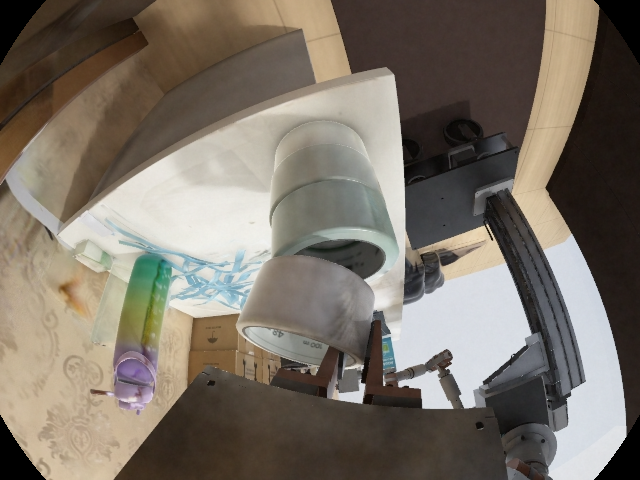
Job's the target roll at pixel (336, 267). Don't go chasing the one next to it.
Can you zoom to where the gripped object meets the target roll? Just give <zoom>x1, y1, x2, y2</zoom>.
<zoom>200, 160, 520, 480</zoom>
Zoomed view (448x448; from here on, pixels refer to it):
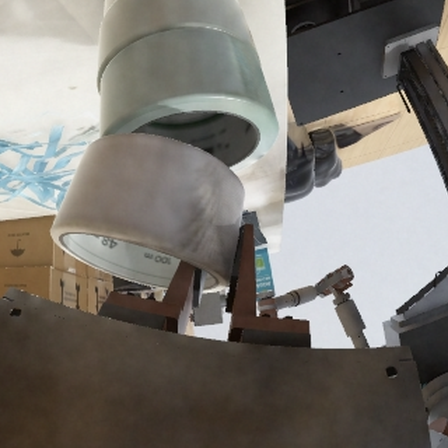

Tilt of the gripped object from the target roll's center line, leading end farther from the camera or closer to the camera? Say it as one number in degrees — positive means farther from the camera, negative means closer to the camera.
7

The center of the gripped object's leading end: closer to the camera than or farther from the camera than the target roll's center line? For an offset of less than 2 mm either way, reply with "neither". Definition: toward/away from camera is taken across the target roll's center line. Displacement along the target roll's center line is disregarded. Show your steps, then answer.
Leading end at x=162, y=183, target roll at x=190, y=150
Gap along the axis ≈ 19.8 mm
Pushed straight on, it lands at x=159, y=151
Its miss has a component of 3.1 px closer to the camera
Scale that way ≈ 0.8 px/mm
Offset = 3.1 / 0.8 = 3.9 mm
Final answer: Closer

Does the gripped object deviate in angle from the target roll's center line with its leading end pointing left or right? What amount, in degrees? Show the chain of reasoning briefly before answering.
Leading end at x=162, y=183
30 mm back along its center line: x=147, y=233
If it were straight, that would be at x=167, y=236
The difference has a component of 19.0 px left
At about 1.98 px/mm, that's 19.0 / 1.98 = 9.6 mm
Its rear end leans asin(9.6 / 30) = 19° that way, so its leading end points right
Final answer: 19° right
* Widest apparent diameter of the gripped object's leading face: 166 px
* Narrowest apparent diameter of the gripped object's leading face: 77 px
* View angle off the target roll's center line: 63°
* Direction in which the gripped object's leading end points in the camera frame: [0.24, -0.75, 0.62]
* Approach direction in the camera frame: [-0.09, -0.83, 0.56]
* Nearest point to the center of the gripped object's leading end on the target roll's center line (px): x=195, y=182
